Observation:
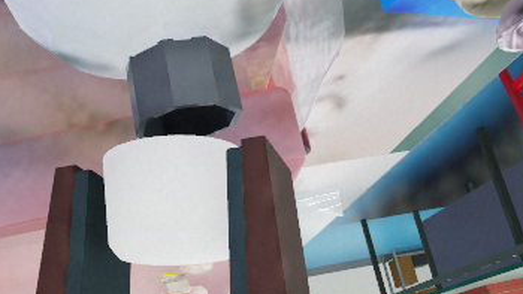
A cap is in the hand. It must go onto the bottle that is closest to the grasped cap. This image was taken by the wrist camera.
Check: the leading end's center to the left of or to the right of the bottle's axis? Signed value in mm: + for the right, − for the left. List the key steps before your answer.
Leading end at (173, 159), bottle at (188, 124)
Gap along the axis ≈ 8.5 mm
Pushed straight on, it lands at (166, 120)
Its miss has a component of 20.6 px to the left
Scale that way ≈ 4.8 px/mm
Offset = 20.6 / 4.8 = 4.3 mm
Answer: -4.3

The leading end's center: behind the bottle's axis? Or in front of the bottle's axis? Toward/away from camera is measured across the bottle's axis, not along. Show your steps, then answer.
Leading end at (173, 159), bottle at (188, 124)
Gap along the axis ≈ 8.5 mm
Pushed straight on, it lands at (166, 120)
Its miss has a component of 8.3 px toward the viewer
Scale that way ≈ 1.68 px/mm
Offset = 8.3 / 1.68 = 4.9 mm
Answer: in front

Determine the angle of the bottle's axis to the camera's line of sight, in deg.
70

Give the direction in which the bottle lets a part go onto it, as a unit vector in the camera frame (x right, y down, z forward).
[-0.19, -0.91, 0.38]

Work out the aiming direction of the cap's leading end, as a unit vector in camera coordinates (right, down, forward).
[-0.05, -0.92, 0.39]

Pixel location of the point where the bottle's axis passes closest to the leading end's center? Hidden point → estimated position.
(195, 162)

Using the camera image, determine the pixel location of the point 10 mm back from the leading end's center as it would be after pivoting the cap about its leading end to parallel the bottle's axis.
(182, 207)
